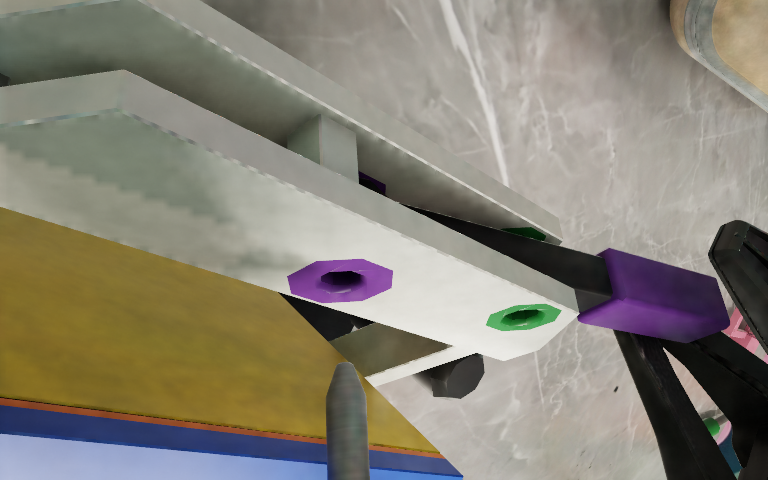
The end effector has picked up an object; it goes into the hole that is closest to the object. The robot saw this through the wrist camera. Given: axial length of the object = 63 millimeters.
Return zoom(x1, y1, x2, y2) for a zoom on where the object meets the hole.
zoom(170, 100, 550, 480)
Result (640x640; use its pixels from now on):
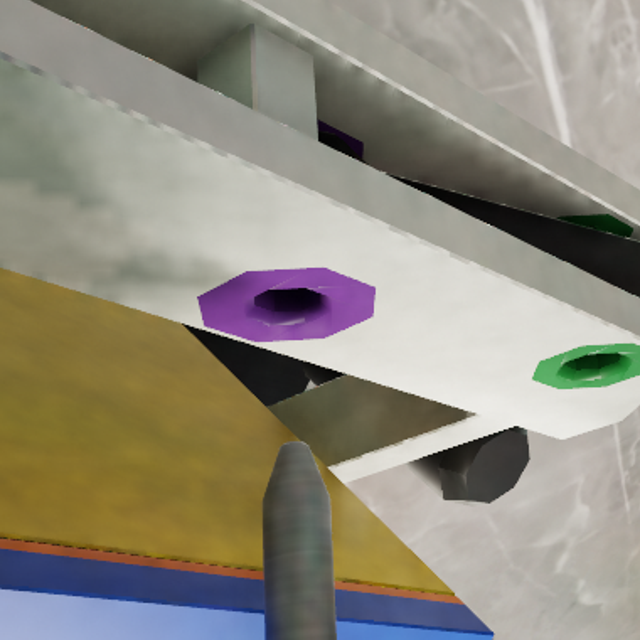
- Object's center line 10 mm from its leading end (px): (298, 558)
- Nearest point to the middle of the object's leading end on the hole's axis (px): (294, 454)
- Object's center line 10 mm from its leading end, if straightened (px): (299, 557)
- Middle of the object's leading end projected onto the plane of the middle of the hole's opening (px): (287, 293)
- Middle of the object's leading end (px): (294, 443)

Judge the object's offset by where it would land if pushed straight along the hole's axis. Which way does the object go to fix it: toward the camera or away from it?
Away from the camera, 3 mm.

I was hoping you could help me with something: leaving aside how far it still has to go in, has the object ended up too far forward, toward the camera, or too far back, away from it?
forward

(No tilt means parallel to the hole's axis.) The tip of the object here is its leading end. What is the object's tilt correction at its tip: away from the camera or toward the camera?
The tip needs 3.9° away from the camera.

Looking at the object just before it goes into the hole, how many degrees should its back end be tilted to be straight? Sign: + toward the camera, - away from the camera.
+3.9°
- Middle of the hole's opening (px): (288, 307)
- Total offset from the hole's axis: 3 mm
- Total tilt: 3.9°
